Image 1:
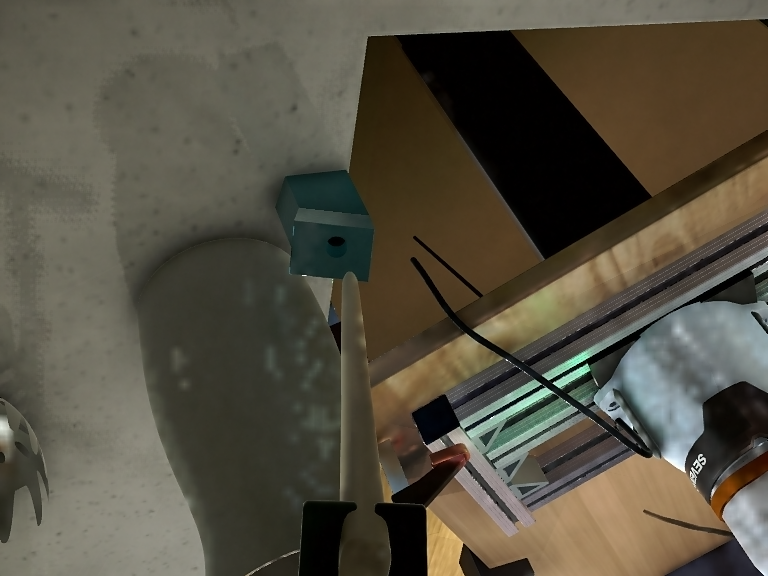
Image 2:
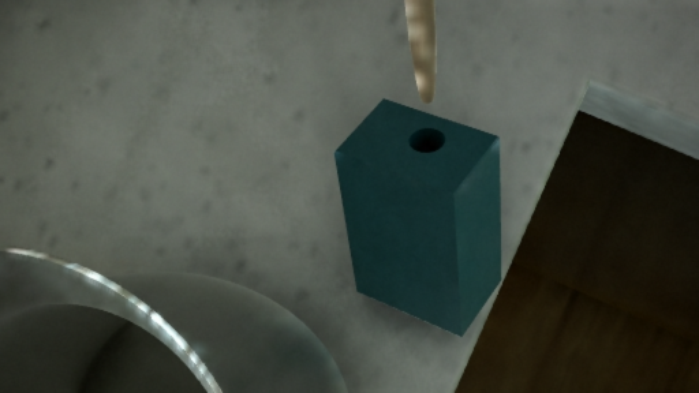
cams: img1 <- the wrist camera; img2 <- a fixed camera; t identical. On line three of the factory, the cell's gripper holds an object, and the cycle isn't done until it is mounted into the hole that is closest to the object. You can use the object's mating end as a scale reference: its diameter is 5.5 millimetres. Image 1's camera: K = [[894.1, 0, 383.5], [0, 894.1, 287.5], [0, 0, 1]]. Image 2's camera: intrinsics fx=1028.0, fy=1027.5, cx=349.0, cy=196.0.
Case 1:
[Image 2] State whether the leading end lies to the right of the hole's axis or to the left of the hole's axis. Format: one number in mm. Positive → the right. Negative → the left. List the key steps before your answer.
Leading end at (427, 101), hole at (427, 140)
Gap along the axis ≈ 17.8 mm
Pushed straight in, it lands at (432, 166)
Its miss has a component of 3.6 px to the right
Scale that way ≈ 4.69 px/mm
Offset = 3.6 / 4.69 = 0.8 mm
Answer: 0.8
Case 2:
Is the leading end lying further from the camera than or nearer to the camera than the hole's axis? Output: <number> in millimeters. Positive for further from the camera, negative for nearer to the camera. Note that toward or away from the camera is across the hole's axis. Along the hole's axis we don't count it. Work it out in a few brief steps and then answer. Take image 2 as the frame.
Leading end at (427, 101), hole at (427, 140)
Gap along the axis ≈ 17.8 mm
Pushed straight in, it lands at (432, 166)
Its miss has a component of 26.9 px nearer to the camera
Scale that way ≈ 3.15 px/mm
Offset = 26.9 / 3.15 = 8.5 mm
Answer: -8.5
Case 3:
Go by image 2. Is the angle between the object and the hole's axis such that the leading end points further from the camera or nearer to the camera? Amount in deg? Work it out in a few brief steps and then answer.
If it were straight, the object would be seen about 51° from end-on
It's seen about 51° from end-on
Its rear end leans 51 - 51 = 0°
Answer: 0°
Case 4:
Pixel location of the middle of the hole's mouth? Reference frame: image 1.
(336, 247)
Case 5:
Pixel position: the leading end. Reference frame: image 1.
(349, 274)
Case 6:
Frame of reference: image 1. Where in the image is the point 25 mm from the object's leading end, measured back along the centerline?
(350, 287)
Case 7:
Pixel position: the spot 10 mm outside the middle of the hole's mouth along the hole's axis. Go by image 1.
(336, 251)
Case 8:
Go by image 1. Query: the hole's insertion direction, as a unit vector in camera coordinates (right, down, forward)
[-0.06, -0.19, 0.98]
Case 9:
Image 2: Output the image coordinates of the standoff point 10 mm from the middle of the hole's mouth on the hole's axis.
(424, 104)
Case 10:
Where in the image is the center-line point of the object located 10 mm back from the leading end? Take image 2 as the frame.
(424, 60)
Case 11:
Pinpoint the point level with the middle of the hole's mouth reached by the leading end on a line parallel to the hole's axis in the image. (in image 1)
(348, 266)
